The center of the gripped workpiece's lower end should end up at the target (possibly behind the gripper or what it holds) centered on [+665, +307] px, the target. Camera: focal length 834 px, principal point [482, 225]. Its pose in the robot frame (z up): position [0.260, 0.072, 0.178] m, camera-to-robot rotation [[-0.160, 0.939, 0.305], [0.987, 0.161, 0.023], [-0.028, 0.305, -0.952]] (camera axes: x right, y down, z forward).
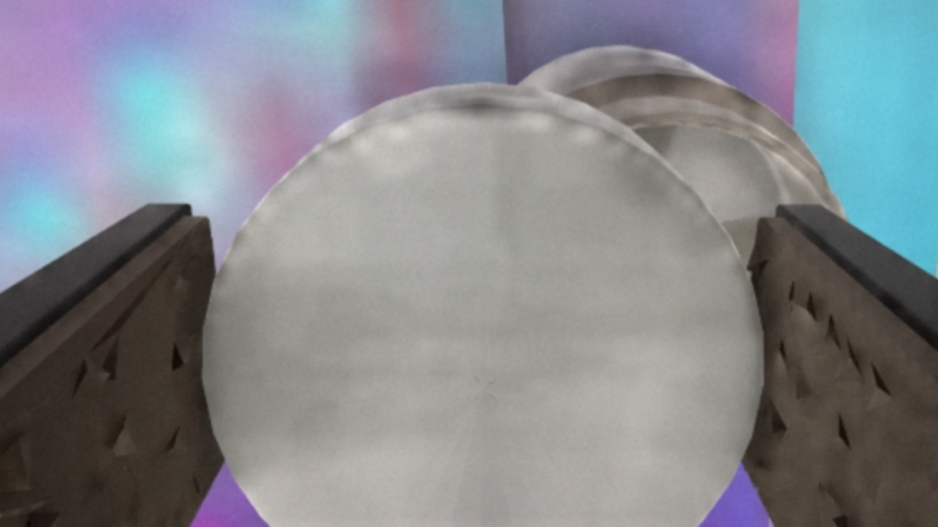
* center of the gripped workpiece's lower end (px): [483, 319]
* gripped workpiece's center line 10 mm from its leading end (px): [482, 361]
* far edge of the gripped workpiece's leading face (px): [530, 517]
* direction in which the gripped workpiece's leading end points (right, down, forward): [0.01, -0.29, 0.96]
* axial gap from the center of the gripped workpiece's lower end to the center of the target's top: 10 mm
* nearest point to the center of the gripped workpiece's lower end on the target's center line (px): [681, 344]
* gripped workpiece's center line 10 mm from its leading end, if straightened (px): [480, 363]
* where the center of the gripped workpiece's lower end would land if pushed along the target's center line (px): [485, 285]
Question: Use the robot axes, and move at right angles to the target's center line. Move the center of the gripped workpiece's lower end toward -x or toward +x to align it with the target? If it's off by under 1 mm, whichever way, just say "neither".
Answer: neither
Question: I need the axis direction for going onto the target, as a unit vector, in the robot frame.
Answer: [0.00, 0.00, -1.00]
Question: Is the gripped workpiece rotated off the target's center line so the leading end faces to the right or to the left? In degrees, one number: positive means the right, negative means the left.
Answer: -1
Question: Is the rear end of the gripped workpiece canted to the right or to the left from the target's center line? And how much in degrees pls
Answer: 1° right
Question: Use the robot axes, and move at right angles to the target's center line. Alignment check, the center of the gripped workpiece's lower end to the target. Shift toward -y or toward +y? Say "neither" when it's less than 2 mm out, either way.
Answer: +y
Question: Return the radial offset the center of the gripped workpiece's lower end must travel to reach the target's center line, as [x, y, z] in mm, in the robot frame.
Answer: [-0.8, 21.0, 0.0]
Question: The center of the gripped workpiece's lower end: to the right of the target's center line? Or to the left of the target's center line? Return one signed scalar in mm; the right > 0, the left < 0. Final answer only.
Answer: -20
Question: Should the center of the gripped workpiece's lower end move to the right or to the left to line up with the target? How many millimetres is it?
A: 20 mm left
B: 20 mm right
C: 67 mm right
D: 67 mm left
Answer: B
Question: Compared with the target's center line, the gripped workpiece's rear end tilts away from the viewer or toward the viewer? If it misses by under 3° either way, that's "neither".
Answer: neither
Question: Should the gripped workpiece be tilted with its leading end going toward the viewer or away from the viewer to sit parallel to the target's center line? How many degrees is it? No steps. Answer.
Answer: 1° toward
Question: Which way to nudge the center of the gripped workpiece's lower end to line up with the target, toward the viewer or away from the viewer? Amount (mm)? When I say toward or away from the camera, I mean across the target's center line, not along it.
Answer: 7 mm away
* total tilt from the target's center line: 1°
